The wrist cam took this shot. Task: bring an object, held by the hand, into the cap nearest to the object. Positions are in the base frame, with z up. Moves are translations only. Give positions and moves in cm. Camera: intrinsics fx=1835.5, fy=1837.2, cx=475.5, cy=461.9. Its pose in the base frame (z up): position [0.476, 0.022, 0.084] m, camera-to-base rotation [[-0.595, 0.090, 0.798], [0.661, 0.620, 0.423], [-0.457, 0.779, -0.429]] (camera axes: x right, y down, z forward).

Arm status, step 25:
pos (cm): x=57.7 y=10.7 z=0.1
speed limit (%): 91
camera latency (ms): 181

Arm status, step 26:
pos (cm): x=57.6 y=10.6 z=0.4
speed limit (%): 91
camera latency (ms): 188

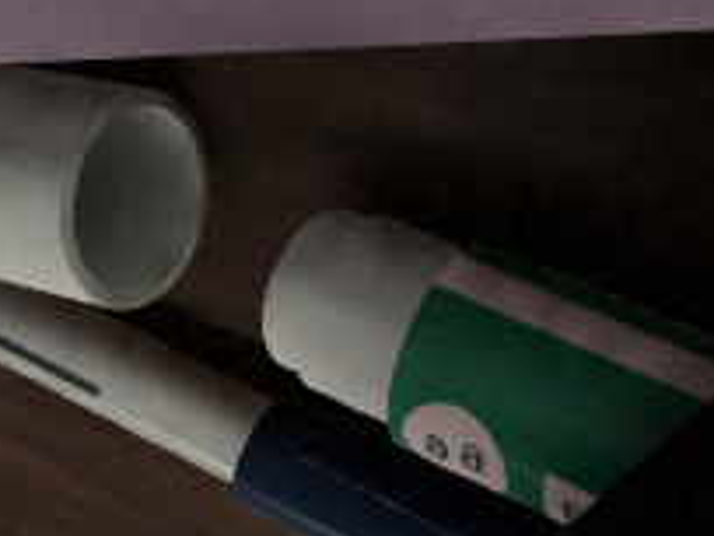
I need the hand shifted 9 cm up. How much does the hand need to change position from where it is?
x=0.0 y=0.0 z=9.0
